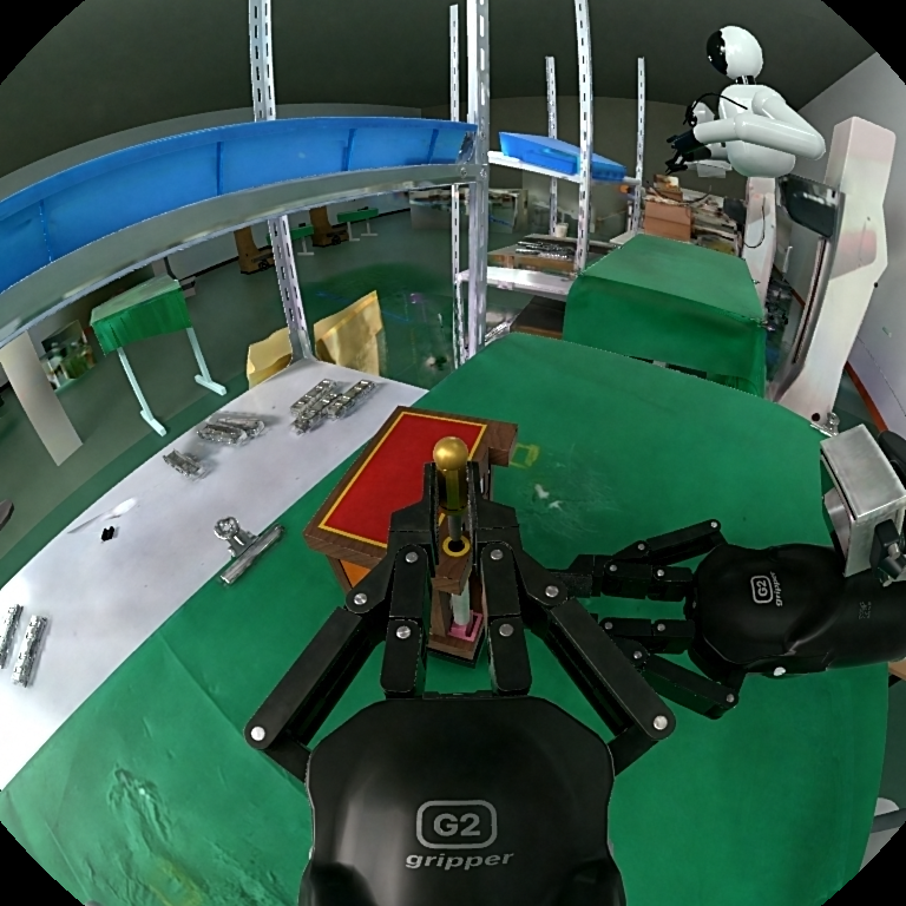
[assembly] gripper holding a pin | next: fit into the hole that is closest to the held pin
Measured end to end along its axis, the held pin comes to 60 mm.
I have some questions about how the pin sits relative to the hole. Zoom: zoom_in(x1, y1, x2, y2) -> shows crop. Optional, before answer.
zoom_in(380, 480, 500, 600)
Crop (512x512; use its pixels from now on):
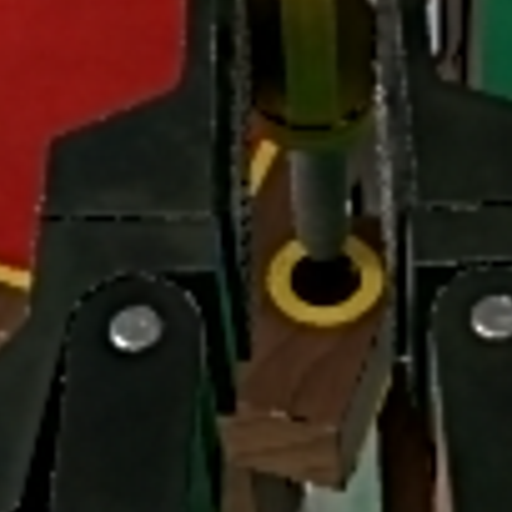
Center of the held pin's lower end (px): (323, 249)
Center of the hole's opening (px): (325, 277)
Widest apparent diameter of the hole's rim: 64 px
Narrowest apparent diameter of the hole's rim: 51 px
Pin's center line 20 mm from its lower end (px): (316, 131)
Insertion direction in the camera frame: [0.05, 0.76, 0.64]
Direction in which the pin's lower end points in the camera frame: [0.04, 0.78, 0.63]
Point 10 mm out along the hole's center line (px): (321, 223)
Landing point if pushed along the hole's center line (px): (324, 255)

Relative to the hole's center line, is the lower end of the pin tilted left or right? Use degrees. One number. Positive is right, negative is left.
-0.3

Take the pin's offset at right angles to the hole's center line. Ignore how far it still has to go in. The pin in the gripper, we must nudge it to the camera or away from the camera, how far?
To the camera, 3 mm.

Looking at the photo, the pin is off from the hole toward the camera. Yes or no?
No
